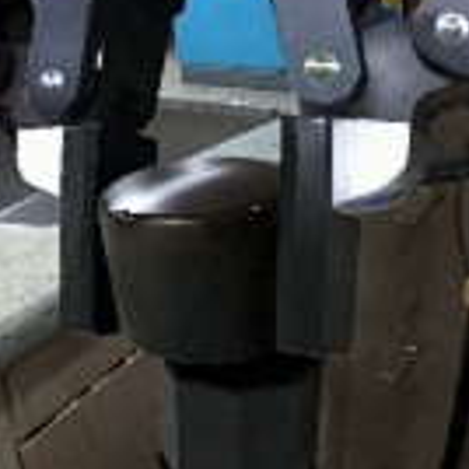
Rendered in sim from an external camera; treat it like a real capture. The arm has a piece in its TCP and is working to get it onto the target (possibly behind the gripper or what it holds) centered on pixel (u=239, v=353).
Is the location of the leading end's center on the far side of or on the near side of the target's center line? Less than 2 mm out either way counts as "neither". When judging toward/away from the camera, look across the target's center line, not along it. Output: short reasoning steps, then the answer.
Leading end at (217, 317), target at (239, 353)
Gap along the axis ≈ 3.2 mm
Pushed straight on, it lands at (217, 333)
Its miss has a component of 19.3 px to the far side
Scale that way ≈ 2.6 px/mm
Offset = 19.3 / 2.6 = 7.4 mm
So: Far side
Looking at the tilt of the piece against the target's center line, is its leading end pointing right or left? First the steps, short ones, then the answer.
Leading end at (217, 317)
20 mm back along its center line: (202, 213)
If it were straight, that would be at (213, 212)
The difference has a component of 11.1 px left
At about 6.08 px/mm, that's 11.1 / 6.08 = 1.8 mm
Its back end leans asin(1.8 / 20) = 5° that way, so its leading end points right
So: Right
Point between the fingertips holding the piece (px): (205, 341)
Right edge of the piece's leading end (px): (314, 312)
